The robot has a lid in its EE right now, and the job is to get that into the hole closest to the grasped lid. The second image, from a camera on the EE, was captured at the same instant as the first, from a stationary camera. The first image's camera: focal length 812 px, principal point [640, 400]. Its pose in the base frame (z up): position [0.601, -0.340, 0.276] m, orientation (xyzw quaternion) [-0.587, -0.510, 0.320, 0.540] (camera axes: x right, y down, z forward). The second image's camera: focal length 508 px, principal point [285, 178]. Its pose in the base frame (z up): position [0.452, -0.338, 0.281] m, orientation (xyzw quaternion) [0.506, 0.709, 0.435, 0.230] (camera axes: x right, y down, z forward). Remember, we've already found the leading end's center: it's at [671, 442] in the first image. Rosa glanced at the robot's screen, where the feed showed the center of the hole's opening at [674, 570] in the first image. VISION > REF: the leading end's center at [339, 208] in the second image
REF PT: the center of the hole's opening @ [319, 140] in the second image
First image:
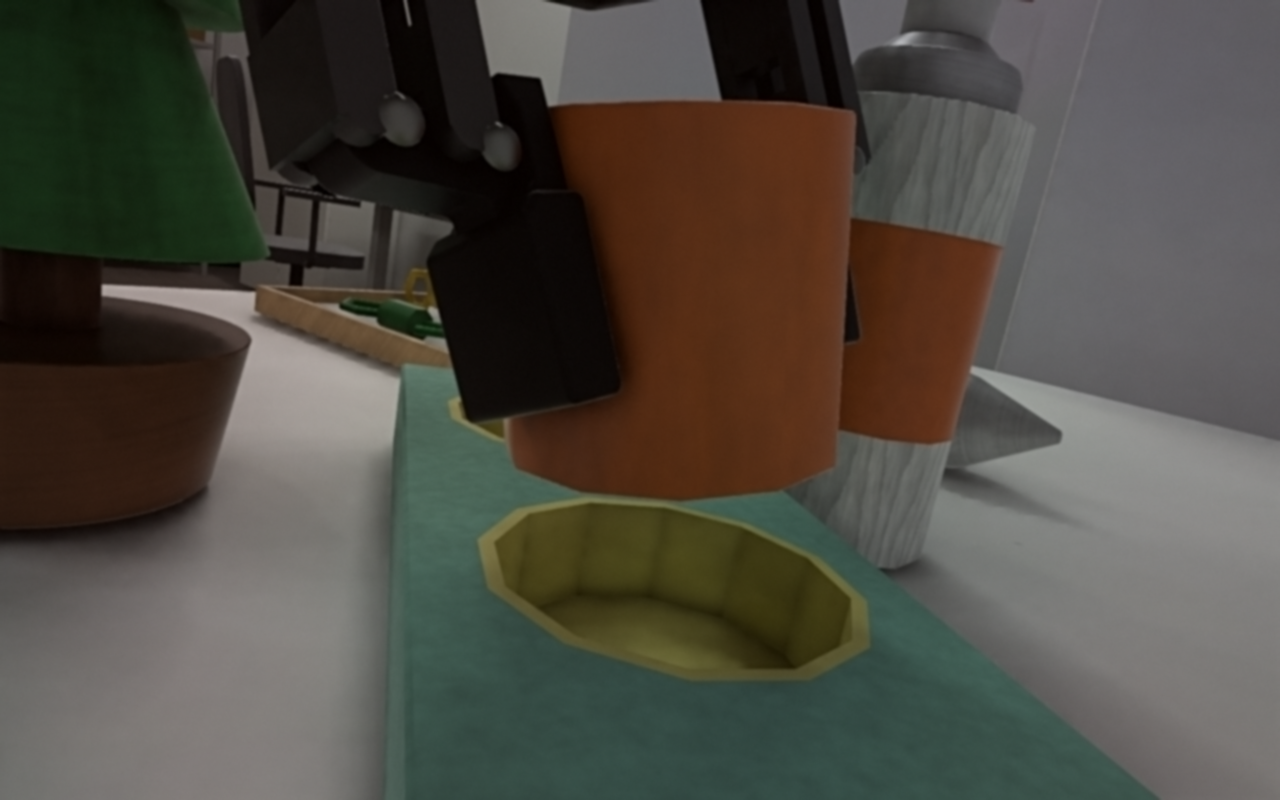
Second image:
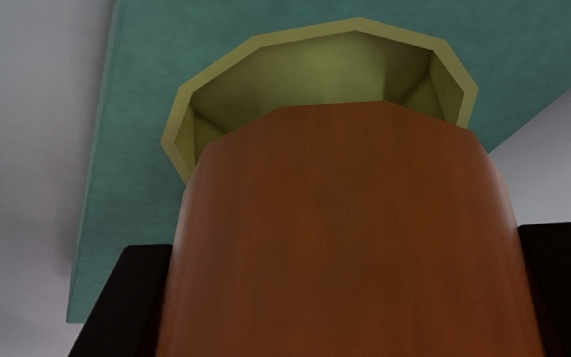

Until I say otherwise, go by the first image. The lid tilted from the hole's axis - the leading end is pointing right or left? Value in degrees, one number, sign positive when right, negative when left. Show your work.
Leading end at [671, 442]
30 mm back along its center line: [672, 206]
If it were straight, that would be at [716, 210]
The difference has a component of 42.6 px left
At about 8.17 px/mm, that's 42.6 / 8.17 = 5.2 mm
Its tail end leans asin(5.2 / 30) = 10° that way, so its leading end points right
Answer: 10

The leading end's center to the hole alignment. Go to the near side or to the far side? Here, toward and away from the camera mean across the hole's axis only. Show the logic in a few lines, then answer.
The first image: leading end at [671, 442], hole at [674, 570]
The second image: leading end at [339, 208], hole at [319, 140]
Let g be the gap along the axis, d the offset away from the first image's camera, and s the offset to the right in the first image
s ≈ -3.7 mm
In the first image it looks 15.9 mm out along the axis: 0.92 g + 0.4 d + 0.01 s = 15.9
In the second image it looks 1.0 mm across the axis (right is positive): 0.81 d + 0.59 s = 1.0
Solving: g = 15.6 mm, d = 3.9 mm
Answer: Near side

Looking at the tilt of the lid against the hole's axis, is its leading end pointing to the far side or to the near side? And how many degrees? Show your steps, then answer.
If it were straight, the lid would be seen about 75° from end-on
It's seen about 73° from end-on
Its tail end leans 75 - 73 = 2° to the near side, so its leading end points to the far side
Answer: 2 deg to the far side
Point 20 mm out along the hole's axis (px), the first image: [704, 423]
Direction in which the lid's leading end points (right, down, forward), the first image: [0.00, 0.97, 0.24]
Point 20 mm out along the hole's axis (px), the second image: [340, 252]
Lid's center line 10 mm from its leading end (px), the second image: [341, 273]
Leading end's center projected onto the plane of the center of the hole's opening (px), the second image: [322, 120]
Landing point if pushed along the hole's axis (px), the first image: [649, 553]

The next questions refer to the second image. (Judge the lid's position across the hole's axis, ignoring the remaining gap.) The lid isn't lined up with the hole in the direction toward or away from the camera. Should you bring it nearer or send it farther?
Farther

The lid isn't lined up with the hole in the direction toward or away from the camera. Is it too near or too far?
Too near
